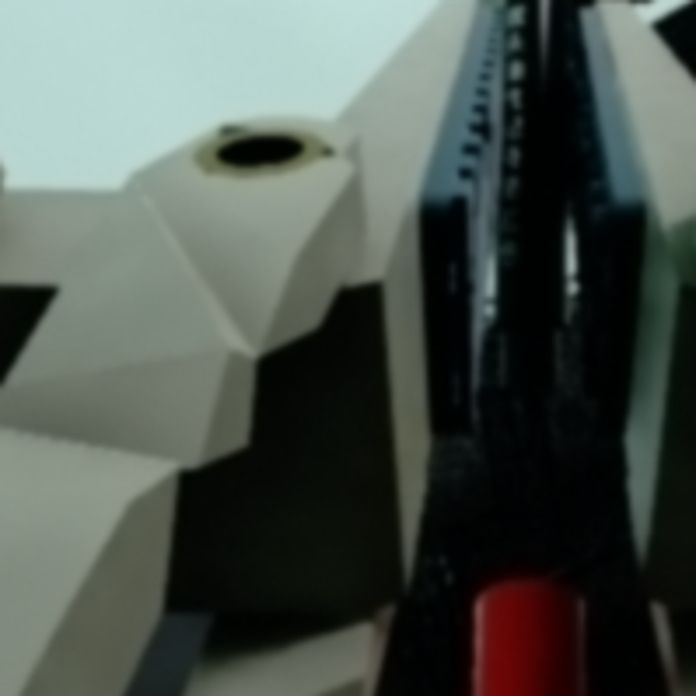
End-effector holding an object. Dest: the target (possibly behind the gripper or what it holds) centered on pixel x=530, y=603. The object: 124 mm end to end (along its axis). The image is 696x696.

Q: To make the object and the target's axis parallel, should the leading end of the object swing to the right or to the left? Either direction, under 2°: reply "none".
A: none
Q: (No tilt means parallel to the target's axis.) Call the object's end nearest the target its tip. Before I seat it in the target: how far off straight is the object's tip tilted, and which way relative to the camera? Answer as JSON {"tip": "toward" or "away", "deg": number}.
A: {"tip": "away", "deg": 28.0}
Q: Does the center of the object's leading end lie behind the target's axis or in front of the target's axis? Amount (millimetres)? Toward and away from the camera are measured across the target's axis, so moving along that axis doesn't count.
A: behind, 2.4 mm
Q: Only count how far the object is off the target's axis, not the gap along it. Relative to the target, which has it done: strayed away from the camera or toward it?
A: away
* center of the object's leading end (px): (528,430)
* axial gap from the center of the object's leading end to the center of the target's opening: 19.9 mm
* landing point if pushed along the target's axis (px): (526,614)
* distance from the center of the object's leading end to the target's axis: 2.4 mm
